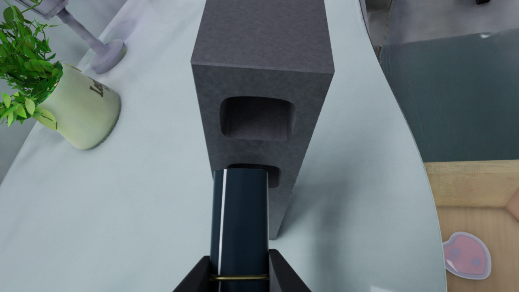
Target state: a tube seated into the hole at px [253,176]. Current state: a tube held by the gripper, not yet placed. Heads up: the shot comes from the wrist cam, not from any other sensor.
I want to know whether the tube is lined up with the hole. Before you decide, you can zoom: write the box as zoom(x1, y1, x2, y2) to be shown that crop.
zoom(50, 32, 310, 292)
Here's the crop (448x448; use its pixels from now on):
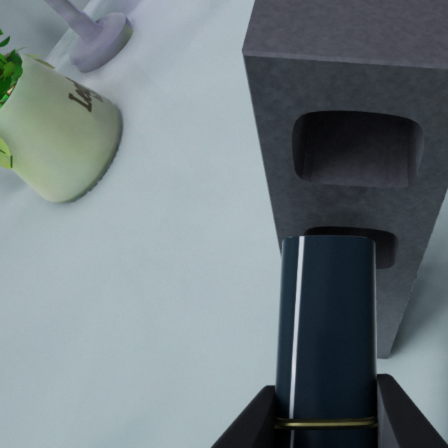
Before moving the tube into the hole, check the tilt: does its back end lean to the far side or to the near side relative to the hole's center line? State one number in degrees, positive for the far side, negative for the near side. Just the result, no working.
14
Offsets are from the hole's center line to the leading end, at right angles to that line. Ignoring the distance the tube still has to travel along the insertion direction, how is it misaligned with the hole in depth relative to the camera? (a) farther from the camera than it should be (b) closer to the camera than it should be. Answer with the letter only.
b
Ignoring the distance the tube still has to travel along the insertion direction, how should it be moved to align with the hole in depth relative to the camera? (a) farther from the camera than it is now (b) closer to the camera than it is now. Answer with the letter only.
a
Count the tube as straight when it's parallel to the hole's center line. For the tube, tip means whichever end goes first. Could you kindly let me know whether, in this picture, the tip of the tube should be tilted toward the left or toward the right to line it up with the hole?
The tip should be tilted toward the right.
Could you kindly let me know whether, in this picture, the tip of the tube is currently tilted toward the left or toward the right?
The tip is tilted toward the left.
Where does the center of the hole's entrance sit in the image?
[350, 248]
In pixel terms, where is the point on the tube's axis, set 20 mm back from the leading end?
[327, 334]
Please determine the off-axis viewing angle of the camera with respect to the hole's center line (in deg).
63
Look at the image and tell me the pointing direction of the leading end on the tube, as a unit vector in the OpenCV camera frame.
[0.00, -0.95, 0.33]
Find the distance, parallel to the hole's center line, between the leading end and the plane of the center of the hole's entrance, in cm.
0.6 cm
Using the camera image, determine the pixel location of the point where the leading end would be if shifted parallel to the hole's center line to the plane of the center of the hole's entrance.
[331, 221]
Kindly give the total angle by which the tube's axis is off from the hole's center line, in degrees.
15
